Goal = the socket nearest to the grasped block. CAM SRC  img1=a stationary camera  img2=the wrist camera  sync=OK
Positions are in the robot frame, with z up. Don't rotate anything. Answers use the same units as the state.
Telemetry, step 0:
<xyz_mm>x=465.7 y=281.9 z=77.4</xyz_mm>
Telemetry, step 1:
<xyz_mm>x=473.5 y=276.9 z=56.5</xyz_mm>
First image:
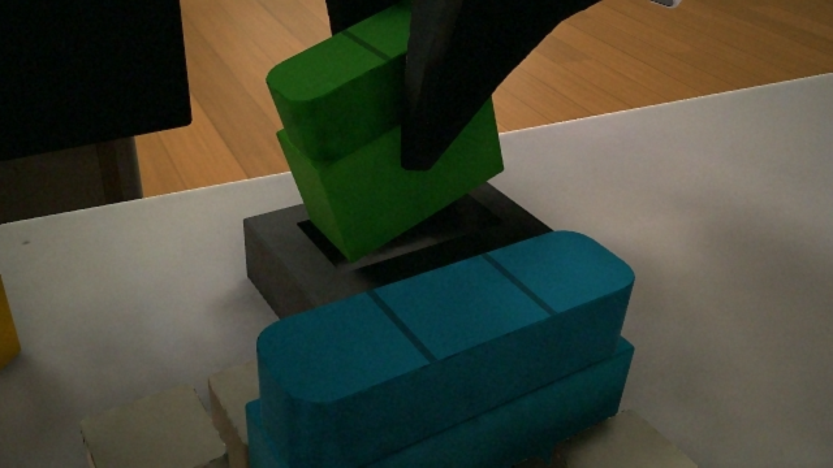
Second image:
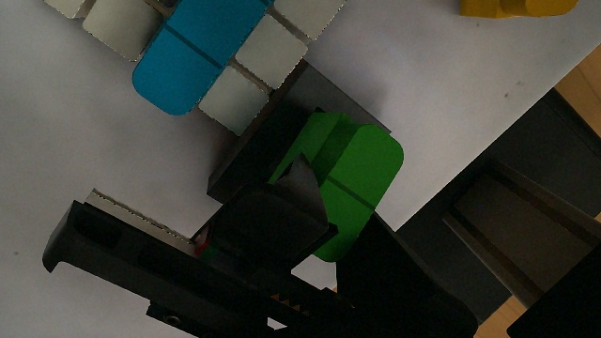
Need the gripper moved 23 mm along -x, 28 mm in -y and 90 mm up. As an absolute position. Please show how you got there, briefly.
Now at x=473.5 y=276.9 z=56.5
Move by x=-23.0 y=-28.0 z=90.0
x: 473.5 - 23.0 = 450.5
y: 276.9 - 28.0 = 248.9
z: 56.5 + 90.0 = 146.5
Answer: x=450.5 y=248.9 z=146.5
